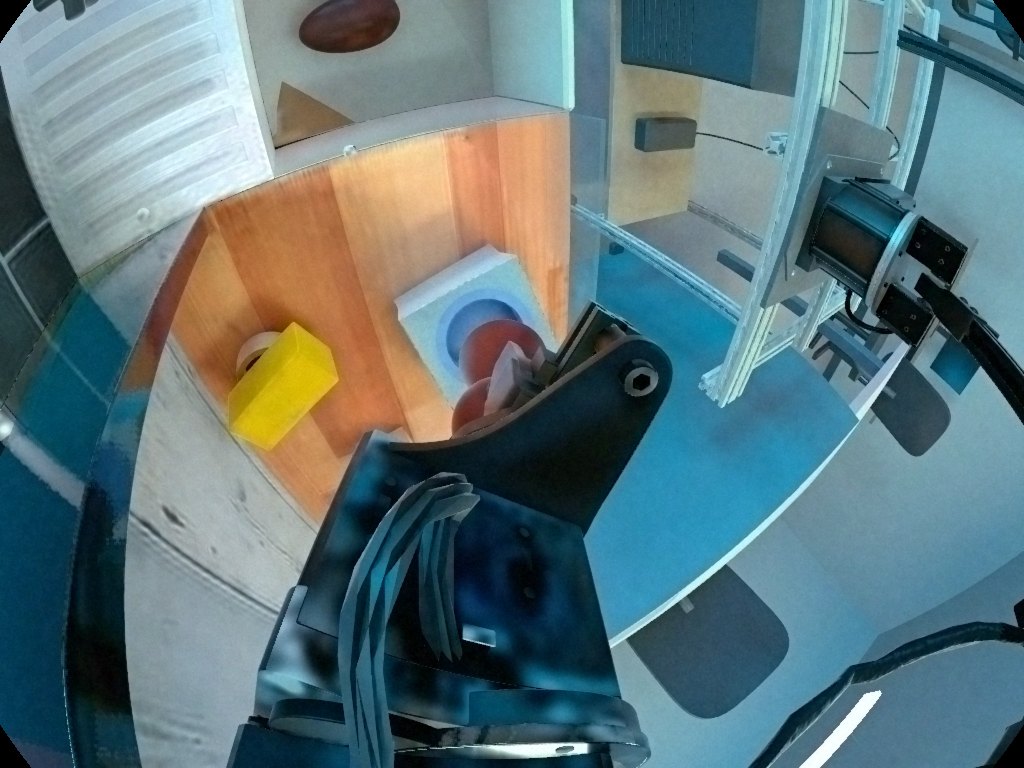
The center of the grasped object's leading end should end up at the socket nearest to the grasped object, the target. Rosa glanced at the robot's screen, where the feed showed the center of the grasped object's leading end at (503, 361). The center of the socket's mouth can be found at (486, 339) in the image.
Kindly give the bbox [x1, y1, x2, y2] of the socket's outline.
[446, 298, 525, 377]
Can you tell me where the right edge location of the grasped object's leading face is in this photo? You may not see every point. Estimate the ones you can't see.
(548, 362)
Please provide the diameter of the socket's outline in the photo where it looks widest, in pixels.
81 px
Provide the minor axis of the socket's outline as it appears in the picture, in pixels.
77 px
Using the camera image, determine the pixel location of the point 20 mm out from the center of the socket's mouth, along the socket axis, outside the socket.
(495, 349)
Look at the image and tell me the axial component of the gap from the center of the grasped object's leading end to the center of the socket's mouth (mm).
34.7 mm
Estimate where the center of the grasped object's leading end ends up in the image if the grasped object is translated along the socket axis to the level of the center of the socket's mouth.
(486, 342)
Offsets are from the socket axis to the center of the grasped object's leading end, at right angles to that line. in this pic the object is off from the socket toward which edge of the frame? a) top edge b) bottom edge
b
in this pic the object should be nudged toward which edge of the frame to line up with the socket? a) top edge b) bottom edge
a
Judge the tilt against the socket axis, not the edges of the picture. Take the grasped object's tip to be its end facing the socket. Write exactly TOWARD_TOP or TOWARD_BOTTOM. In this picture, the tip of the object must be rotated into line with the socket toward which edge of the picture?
TOWARD_BOTTOM
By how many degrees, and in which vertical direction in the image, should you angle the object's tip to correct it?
4° down
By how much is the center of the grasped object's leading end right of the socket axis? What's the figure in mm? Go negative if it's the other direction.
0.2
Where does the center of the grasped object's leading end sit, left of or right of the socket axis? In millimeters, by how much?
Right, 0.2 mm
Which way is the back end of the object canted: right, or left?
It's canted left.
